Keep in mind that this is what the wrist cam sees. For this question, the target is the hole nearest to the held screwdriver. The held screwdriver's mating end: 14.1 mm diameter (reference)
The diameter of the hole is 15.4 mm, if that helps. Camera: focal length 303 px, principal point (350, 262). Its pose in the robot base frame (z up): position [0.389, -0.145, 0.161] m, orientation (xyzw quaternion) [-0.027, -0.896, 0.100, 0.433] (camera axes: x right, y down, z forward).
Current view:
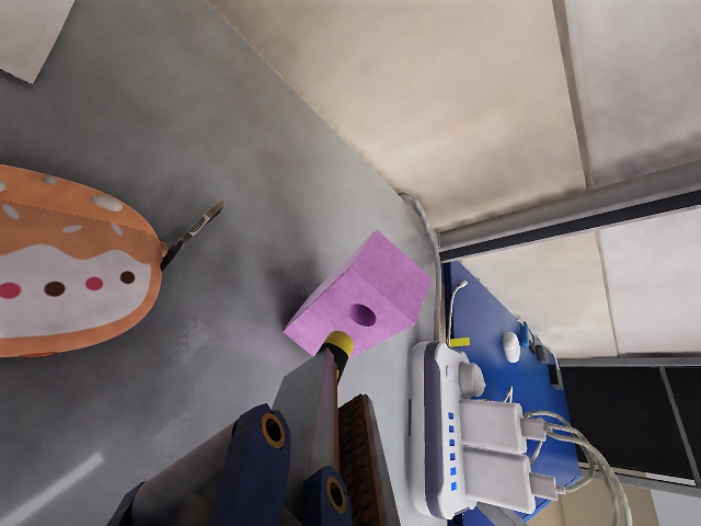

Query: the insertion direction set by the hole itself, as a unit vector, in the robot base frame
[-0.79, -0.61, 0.00]
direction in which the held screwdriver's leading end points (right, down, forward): [0.41, -0.66, 0.63]

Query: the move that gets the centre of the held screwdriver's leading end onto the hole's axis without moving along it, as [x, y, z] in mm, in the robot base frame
[-0.5, 0.6, 3.5]
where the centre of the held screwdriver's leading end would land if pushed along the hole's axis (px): (355, 314)
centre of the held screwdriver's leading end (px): (343, 335)

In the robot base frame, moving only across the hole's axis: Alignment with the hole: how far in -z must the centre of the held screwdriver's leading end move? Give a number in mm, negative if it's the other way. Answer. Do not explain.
-3.5
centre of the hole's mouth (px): (361, 315)

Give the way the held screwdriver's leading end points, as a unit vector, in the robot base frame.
[-0.73, -0.68, 0.07]
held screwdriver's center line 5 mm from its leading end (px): (339, 344)

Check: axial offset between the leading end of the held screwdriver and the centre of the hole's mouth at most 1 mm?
no
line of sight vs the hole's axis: 52°

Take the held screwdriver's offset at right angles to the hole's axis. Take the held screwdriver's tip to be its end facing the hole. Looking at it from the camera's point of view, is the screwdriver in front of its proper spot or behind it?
behind
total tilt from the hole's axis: 7°
